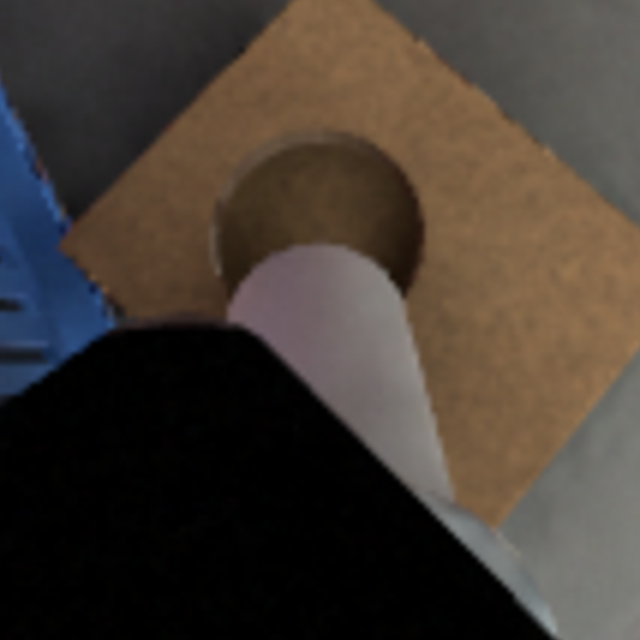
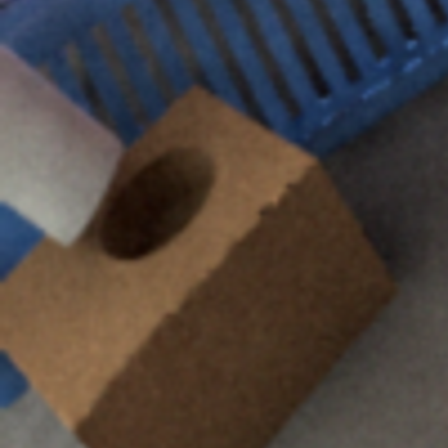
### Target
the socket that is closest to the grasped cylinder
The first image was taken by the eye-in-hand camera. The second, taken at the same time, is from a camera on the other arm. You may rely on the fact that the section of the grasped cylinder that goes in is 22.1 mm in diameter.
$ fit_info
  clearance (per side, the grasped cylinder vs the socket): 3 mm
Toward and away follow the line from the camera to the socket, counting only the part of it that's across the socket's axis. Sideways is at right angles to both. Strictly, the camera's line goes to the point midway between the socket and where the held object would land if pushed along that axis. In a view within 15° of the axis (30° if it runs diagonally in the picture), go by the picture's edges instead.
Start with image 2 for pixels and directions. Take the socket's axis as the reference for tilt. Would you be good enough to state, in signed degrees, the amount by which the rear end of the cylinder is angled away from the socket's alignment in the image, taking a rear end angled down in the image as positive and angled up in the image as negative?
+19°

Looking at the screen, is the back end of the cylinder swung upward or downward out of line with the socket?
downward

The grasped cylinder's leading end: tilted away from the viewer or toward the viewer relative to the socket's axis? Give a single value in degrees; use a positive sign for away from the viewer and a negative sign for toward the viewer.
-15

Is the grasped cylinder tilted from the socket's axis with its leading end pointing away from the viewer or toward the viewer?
Toward

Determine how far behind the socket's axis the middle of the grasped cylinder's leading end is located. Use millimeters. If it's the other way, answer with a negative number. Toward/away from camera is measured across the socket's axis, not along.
8

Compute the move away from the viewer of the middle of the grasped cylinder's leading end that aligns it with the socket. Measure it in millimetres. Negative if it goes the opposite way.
-8

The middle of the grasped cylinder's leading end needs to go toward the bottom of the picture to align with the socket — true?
No
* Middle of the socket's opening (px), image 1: (317, 233)
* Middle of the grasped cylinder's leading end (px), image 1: (316, 328)
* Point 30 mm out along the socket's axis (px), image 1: (316, 199)
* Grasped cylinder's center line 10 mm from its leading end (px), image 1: (318, 362)
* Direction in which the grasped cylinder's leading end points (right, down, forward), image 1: [-0.06, -0.14, 0.99]
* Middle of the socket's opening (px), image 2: (157, 202)
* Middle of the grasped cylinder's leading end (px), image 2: (93, 193)
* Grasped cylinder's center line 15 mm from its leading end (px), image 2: (32, 147)
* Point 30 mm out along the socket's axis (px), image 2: (75, 75)
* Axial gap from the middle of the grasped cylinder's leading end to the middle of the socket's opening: 6 mm
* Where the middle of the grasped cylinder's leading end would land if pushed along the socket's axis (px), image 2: (109, 217)
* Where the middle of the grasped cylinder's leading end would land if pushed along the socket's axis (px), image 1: (317, 330)

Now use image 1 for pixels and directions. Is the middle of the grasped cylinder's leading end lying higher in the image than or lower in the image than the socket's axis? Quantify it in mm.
12 mm lower

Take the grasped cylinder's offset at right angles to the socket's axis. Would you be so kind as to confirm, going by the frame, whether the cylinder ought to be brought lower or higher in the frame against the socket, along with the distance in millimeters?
Higher, 12 mm
